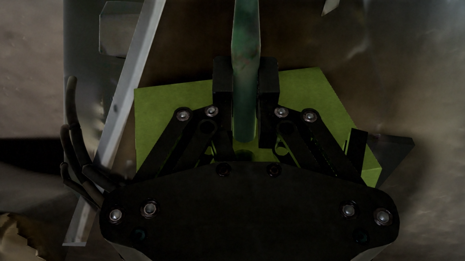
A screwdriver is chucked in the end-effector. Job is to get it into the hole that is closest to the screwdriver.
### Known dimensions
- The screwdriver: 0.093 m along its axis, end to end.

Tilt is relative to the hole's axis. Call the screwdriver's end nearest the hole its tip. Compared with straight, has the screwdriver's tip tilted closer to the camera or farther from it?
Closer to the camera.

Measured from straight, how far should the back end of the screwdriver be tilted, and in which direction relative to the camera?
5°, toward the camera

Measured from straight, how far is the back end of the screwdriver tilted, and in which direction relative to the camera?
5°, away from the camera
